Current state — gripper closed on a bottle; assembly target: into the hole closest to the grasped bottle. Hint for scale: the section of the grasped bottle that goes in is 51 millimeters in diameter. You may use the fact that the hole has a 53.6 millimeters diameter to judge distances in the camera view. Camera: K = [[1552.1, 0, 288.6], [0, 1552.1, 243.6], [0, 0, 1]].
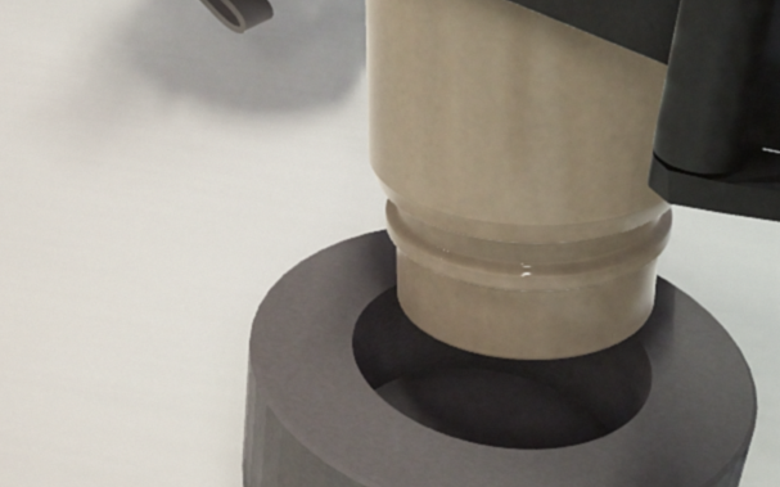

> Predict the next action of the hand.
Swing the bottle's back end 6 degrees to the right and 3 degrees nearer to the camera, pivoting on its bottom. Shift the bottle 2.3 mm to the left and 14.3 mm nearer to the camera. Then slide it straight in.
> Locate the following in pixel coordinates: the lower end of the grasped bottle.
[524, 292]
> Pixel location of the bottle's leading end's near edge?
[512, 360]
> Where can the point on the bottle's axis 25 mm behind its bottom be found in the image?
[528, 171]
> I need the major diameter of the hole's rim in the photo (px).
302
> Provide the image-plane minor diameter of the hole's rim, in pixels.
174
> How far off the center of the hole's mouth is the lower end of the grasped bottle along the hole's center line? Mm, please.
4.1 mm
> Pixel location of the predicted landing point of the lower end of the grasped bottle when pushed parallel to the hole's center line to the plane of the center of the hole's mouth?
[520, 311]
